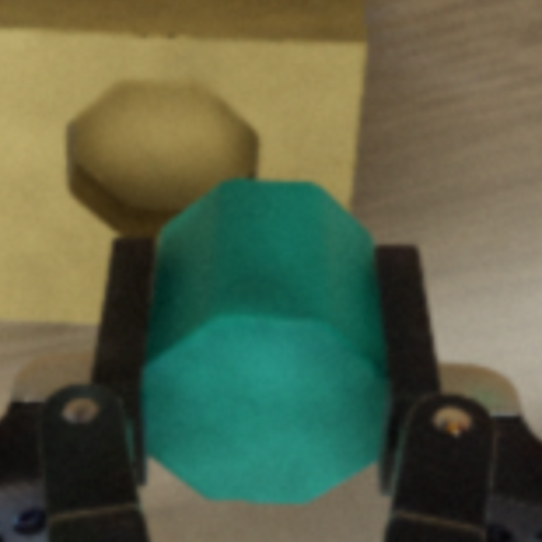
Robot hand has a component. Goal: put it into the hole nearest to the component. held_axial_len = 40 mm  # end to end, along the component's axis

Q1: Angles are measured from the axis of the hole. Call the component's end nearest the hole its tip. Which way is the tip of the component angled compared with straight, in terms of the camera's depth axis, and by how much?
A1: Away from the camera, 3°
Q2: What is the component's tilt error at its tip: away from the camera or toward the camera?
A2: The tip is off by 3° away from the camera.
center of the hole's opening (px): [161, 164]
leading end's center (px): [264, 268]
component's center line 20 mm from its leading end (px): [263, 336]
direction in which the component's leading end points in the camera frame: [0.04, -0.56, 0.83]
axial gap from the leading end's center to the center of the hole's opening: 33.8 mm
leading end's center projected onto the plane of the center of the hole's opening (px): [268, 168]
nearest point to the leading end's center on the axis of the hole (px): [144, 263]
